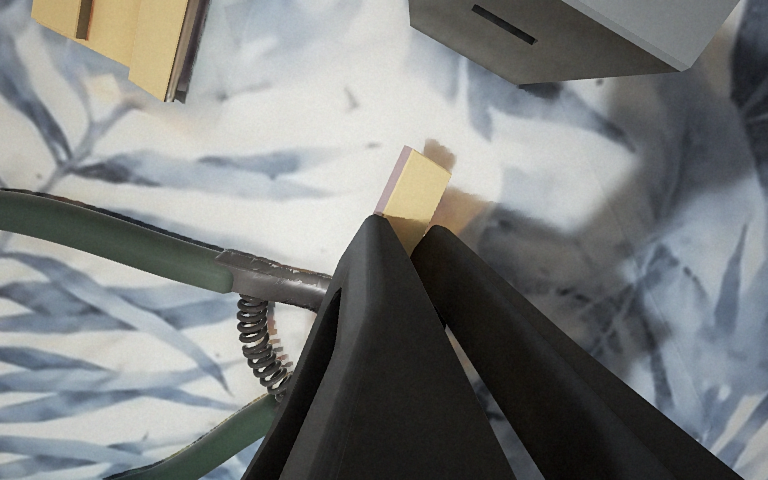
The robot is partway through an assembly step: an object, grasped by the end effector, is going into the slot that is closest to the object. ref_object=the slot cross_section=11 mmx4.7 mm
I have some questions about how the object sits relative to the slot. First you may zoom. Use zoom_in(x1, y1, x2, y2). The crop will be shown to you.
zoom_in(310, 0, 680, 370)
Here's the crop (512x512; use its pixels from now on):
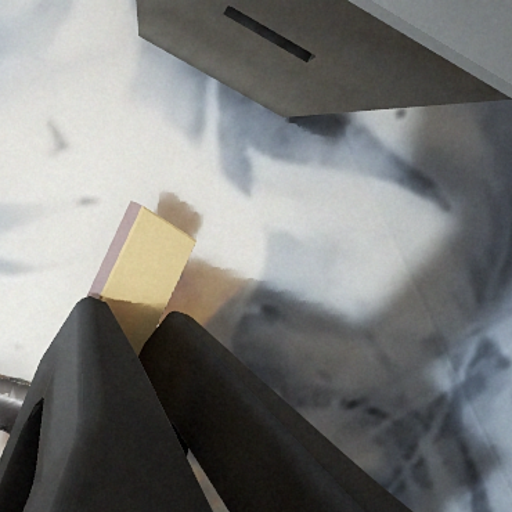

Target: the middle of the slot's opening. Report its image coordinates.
(269, 35)

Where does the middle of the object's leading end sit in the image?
(167, 217)

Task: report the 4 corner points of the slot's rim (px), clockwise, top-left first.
(228, 4), (319, 57), (306, 62), (222, 13)

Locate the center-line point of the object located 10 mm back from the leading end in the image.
(135, 284)

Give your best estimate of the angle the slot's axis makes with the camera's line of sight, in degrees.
78

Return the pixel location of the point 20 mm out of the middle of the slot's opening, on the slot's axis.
(177, 202)

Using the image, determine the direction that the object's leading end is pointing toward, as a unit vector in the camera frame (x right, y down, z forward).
[0.41, -0.89, -0.20]

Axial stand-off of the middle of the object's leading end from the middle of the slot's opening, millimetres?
22.9 mm

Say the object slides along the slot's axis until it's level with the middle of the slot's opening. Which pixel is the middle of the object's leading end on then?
(261, 45)

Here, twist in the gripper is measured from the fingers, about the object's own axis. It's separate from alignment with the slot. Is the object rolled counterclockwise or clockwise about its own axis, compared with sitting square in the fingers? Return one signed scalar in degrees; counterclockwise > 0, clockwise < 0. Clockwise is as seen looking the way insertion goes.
-9

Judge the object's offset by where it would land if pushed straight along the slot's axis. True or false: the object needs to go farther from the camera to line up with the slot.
False

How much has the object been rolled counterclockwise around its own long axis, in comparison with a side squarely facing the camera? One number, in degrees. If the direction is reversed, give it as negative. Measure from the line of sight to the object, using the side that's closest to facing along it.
-30

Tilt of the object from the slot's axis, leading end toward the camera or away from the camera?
away

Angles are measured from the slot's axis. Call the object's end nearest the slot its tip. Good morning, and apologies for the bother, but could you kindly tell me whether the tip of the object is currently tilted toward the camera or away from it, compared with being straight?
Away

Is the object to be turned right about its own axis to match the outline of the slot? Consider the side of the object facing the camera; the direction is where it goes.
no
